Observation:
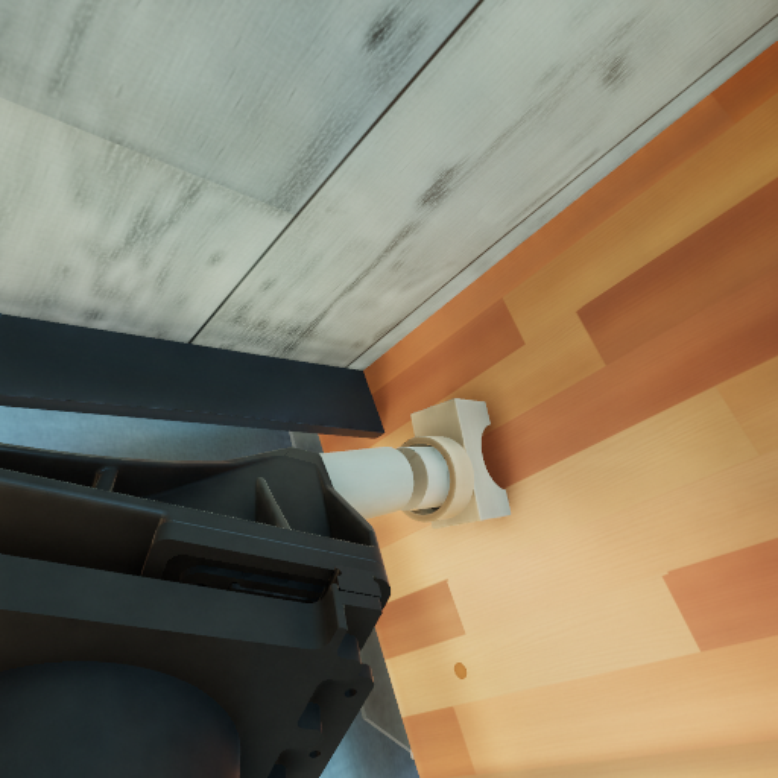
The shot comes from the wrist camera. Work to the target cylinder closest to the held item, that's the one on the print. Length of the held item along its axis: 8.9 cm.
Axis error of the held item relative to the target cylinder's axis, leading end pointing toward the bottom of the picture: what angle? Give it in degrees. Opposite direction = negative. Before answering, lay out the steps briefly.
Leading end at x=388, y=479
20 mm back along its center line: x=357, y=484
If it were straight, that would be at x=355, y=481
The difference has a component of 3.5 px toward the bottom of the picture
At about 2.45 px/mm, that's 3.5 / 2.45 = 1.4 mm
Its back end leans asin(1.4 / 20) = 4° that way, so its leading end points toward the top of the picture
So: -4
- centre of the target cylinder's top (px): x=403, y=478
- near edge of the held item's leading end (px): x=413, y=477
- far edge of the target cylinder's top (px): x=379, y=480
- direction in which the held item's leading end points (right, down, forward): [0.65, 0.01, 0.76]
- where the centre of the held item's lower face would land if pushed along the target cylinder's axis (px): x=402, y=478
